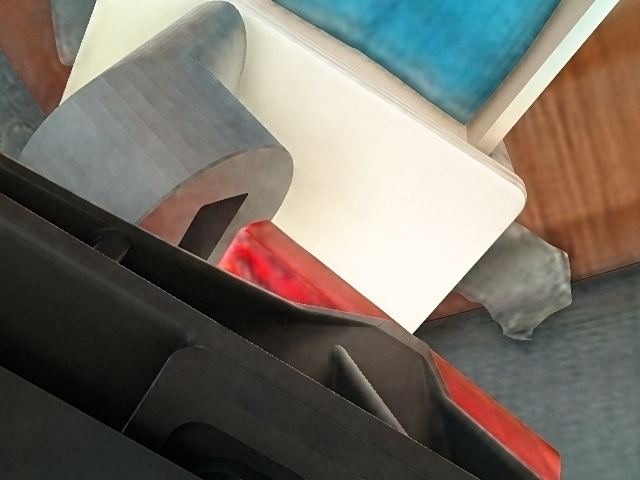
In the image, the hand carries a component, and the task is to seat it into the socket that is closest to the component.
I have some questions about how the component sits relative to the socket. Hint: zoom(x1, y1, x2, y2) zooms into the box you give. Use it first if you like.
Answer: zoom(100, 180, 280, 360)
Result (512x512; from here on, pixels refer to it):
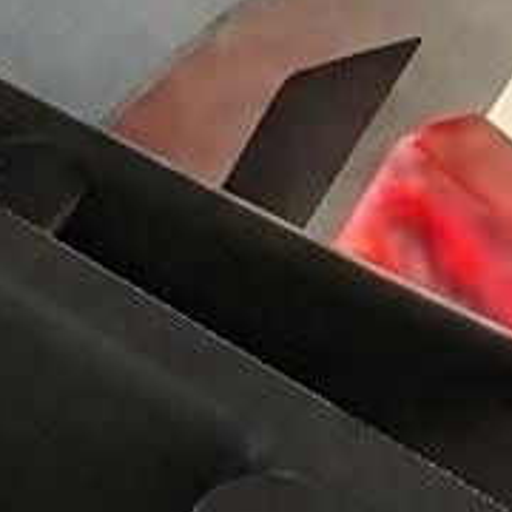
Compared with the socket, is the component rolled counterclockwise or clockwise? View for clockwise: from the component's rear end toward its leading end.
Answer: Clockwise
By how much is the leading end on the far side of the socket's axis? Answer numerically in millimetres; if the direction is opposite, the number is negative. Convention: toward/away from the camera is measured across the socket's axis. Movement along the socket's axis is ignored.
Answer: 3
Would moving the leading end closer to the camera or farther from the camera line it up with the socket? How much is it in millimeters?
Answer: 3 mm closer
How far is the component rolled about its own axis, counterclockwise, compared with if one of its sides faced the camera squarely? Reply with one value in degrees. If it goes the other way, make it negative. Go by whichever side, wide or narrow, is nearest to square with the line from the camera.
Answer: 27
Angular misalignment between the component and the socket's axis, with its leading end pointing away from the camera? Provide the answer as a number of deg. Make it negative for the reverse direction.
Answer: -4
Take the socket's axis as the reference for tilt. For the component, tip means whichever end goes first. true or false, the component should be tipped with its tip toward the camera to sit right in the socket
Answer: false
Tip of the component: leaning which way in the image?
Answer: Left
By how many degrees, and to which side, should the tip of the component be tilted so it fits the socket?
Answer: 8° to the right
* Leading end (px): (355, 243)
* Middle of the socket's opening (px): (287, 172)
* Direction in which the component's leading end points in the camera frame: [-0.77, -0.61, 0.17]
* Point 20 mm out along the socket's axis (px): (440, 345)
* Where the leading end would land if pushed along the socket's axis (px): (297, 178)
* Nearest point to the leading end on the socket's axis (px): (345, 238)
